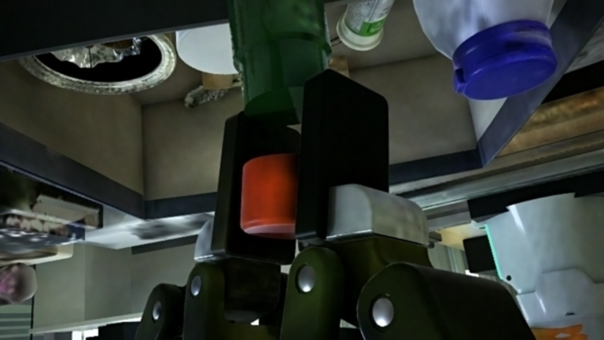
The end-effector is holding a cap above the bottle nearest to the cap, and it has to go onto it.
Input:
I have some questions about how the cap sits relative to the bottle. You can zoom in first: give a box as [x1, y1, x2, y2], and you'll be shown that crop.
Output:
[170, 30, 390, 250]
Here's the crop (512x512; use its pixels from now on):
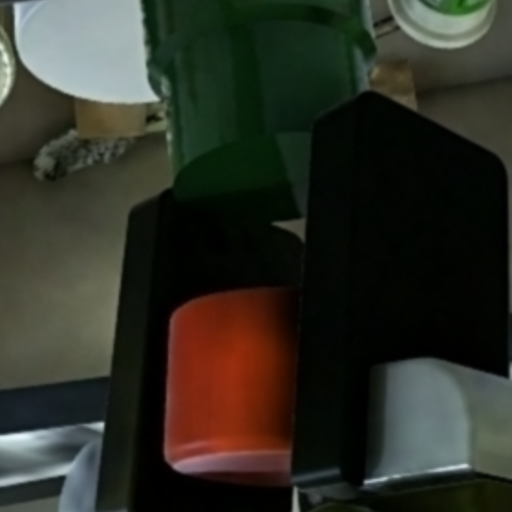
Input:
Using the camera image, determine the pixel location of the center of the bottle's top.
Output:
(277, 182)
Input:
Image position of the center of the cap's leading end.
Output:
(295, 323)
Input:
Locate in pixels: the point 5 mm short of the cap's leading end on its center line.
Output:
(295, 370)
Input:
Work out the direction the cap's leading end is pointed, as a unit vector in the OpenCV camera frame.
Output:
[0.02, -0.96, 0.27]
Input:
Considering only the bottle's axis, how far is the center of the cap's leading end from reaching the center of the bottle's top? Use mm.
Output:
16 mm
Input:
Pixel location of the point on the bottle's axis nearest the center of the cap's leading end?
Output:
(295, 325)
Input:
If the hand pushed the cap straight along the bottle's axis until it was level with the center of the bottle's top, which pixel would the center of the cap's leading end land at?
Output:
(278, 180)
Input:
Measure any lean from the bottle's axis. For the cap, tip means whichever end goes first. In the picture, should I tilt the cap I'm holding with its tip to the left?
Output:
Yes
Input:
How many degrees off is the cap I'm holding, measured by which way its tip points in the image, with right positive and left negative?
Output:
8°
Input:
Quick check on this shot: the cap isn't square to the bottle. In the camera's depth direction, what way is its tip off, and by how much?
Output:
Toward the camera, 2°
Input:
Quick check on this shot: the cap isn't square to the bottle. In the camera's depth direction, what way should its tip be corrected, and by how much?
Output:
Away from the camera, 2°
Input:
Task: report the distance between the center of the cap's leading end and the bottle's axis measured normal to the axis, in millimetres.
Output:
0 mm
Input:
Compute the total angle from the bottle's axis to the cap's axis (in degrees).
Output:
8°
